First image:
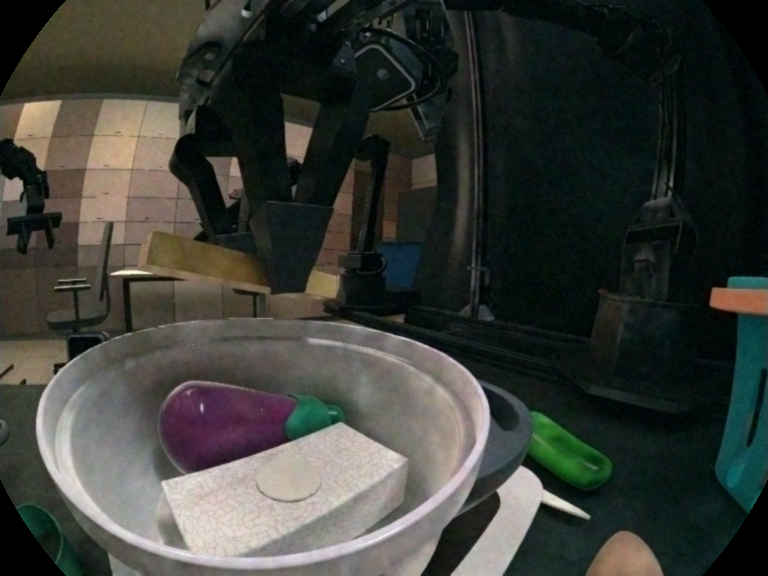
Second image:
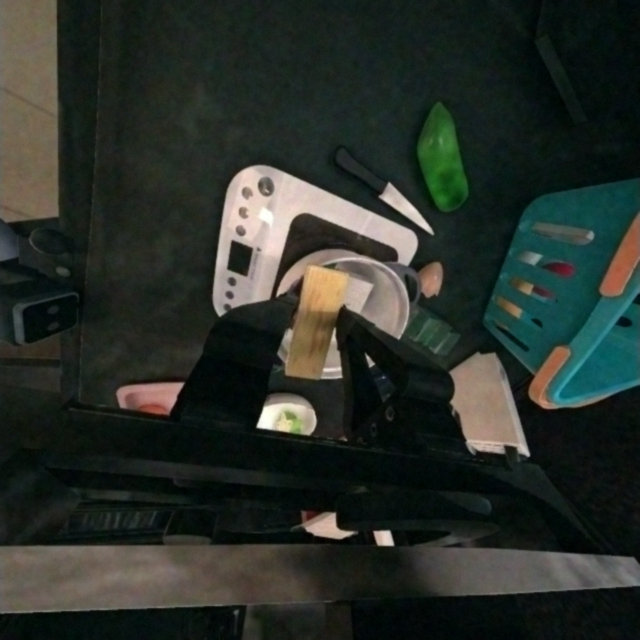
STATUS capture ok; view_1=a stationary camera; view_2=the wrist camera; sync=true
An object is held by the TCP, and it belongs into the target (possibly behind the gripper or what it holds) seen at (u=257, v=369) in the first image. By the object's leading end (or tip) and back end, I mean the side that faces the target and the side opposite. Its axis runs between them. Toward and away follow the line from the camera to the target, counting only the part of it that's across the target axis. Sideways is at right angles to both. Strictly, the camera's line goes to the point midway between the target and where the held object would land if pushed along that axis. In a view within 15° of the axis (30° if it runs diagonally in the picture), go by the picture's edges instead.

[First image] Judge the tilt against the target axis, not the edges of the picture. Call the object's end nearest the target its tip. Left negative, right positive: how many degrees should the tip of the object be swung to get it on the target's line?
6.9°
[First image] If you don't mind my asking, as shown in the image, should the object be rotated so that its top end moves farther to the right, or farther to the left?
Its top end should move 6.9° farther to the left.
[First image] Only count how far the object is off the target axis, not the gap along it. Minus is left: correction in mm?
4 mm
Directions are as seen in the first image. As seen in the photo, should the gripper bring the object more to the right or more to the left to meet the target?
It should bring it more to the right.
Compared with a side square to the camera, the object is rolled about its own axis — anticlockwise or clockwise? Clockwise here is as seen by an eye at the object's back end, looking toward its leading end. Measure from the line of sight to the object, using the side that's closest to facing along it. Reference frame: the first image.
Anticlockwise
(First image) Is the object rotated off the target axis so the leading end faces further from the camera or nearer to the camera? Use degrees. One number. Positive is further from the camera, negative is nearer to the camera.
-11.3
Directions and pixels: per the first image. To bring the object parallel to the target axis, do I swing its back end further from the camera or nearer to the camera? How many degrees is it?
11.3 degrees nearer
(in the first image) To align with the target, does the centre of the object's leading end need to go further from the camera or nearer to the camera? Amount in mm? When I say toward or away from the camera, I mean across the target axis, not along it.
34 mm nearer
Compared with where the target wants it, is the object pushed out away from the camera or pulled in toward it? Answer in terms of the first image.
Pushed out
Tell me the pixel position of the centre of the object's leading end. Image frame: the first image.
(241, 286)
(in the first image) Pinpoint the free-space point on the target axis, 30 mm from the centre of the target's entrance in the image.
(255, 254)
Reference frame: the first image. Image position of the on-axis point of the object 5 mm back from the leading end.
(243, 272)
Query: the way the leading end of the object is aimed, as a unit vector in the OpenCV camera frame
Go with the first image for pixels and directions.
[-0.07, 0.99, -0.13]
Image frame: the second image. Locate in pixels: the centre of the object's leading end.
(313, 322)
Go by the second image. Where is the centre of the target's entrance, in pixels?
(343, 328)
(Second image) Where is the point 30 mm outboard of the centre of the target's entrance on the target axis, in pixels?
(355, 351)
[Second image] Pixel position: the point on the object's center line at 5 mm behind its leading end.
(314, 325)
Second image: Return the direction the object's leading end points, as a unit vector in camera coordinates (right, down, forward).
[-0.12, -0.32, 0.94]
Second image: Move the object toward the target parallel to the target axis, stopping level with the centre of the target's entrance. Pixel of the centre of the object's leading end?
(309, 309)
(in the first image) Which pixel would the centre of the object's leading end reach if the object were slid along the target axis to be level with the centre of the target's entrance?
(242, 336)
